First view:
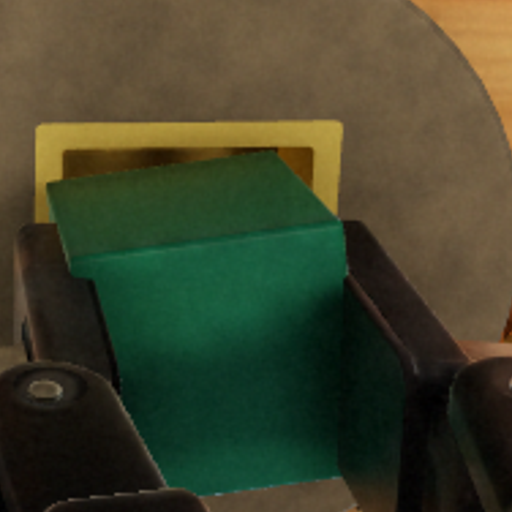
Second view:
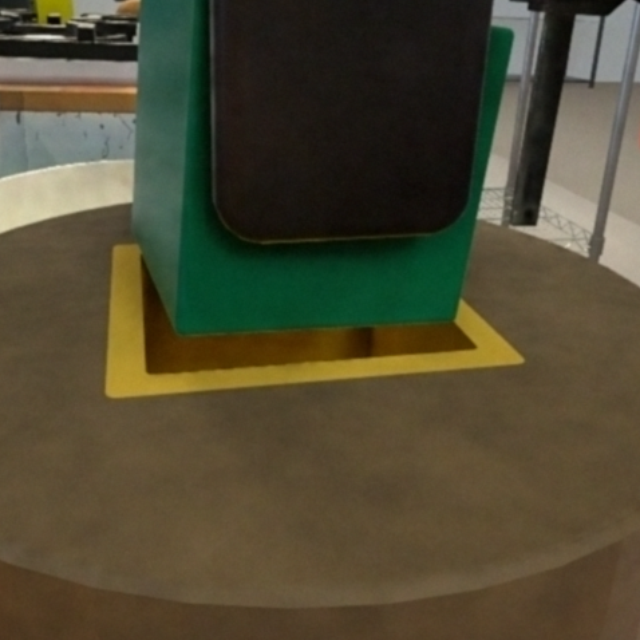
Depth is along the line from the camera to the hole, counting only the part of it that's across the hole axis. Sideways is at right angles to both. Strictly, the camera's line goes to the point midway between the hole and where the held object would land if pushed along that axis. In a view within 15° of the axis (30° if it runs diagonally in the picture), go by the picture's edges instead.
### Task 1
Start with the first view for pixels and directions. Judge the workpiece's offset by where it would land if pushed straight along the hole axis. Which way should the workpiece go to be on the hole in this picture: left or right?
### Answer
right

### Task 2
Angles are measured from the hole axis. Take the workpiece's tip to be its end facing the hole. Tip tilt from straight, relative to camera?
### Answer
4° away from the camera.

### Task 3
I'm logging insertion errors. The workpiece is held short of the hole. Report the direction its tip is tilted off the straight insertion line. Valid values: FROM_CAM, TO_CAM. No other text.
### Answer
FROM_CAM

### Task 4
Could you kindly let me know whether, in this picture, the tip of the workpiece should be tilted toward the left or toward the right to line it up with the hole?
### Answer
The tip should be tilted toward the right.

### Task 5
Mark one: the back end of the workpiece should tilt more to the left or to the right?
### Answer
left

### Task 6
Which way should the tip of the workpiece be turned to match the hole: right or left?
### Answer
Right

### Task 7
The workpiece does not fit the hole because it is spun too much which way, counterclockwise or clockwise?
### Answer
counterclockwise
